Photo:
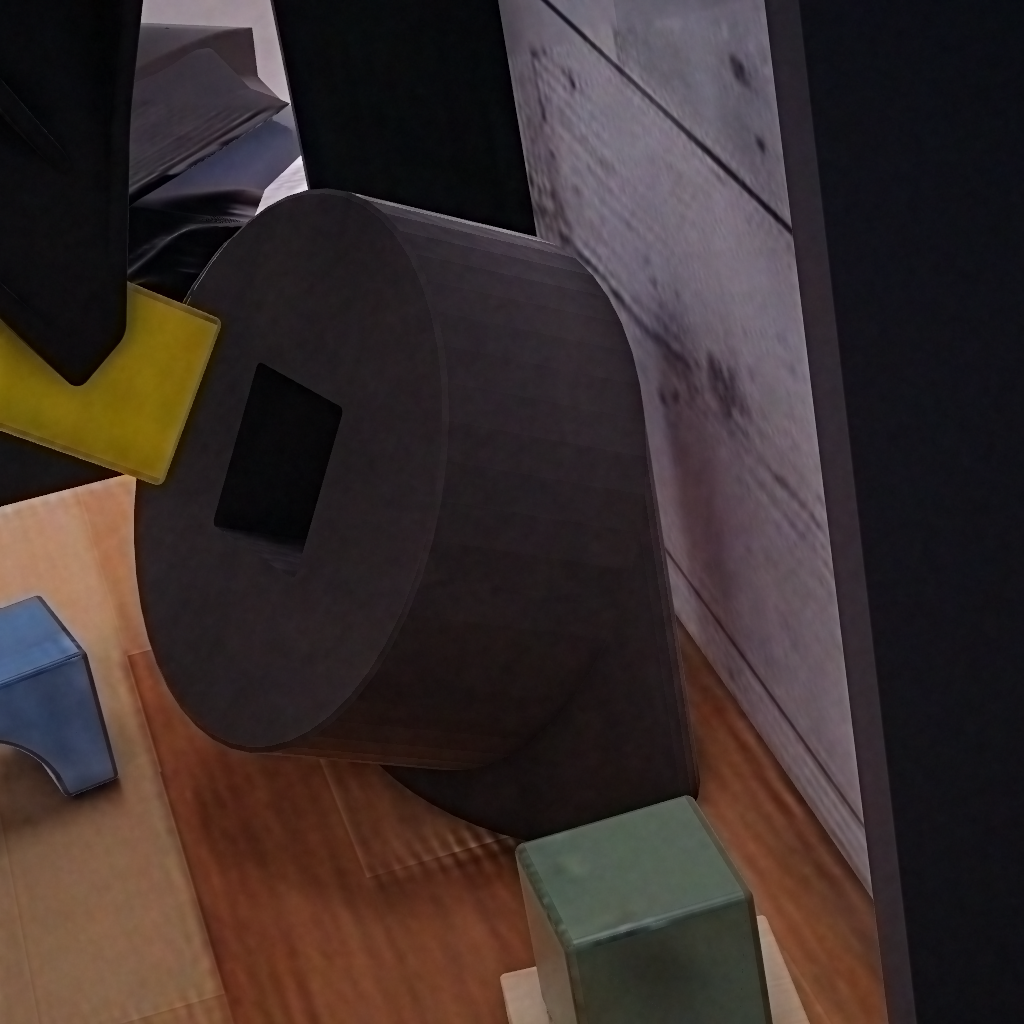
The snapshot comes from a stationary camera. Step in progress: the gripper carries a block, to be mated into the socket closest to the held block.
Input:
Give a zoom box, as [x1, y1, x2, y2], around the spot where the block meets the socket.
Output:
[0, 50, 610, 660]
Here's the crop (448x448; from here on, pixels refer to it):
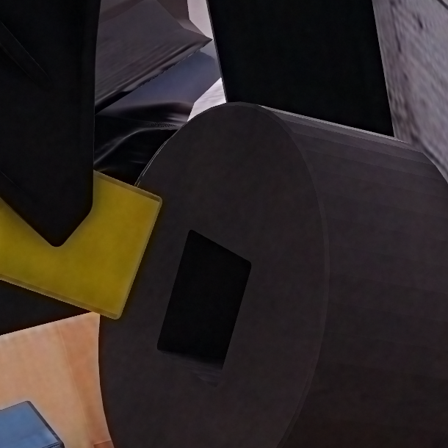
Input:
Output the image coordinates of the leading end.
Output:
(111, 248)
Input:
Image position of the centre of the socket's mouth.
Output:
(202, 307)
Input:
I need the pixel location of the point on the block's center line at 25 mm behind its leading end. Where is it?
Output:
(20, 214)
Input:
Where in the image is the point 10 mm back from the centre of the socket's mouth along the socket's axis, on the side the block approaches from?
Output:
(166, 301)
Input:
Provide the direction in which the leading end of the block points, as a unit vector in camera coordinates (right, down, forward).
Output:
[0.72, 0.27, 0.63]
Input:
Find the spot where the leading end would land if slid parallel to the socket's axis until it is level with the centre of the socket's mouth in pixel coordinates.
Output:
(201, 264)
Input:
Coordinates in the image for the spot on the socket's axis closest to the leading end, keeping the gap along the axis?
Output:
(112, 292)
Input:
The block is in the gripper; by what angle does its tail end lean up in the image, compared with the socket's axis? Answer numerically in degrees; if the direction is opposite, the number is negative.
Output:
9.0
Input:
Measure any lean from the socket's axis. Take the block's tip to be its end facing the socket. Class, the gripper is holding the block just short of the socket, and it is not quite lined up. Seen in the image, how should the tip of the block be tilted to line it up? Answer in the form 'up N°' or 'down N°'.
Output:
up 9.0°
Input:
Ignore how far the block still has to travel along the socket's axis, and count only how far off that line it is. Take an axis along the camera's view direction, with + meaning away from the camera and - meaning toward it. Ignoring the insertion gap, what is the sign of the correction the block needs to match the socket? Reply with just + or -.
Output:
-
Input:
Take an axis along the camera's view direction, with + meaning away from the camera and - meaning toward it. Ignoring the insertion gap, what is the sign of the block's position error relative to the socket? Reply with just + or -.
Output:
+
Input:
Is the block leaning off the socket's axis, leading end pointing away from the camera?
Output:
Yes
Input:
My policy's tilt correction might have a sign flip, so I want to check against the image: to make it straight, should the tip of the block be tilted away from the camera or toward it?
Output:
The tip should be tilted toward the camera.
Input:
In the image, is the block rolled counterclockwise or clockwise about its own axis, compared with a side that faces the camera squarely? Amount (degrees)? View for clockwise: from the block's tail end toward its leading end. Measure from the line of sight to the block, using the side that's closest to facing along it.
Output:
Counterclockwise, 0.6 deg
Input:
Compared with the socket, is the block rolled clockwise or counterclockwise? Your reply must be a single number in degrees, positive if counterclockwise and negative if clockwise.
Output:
6.1
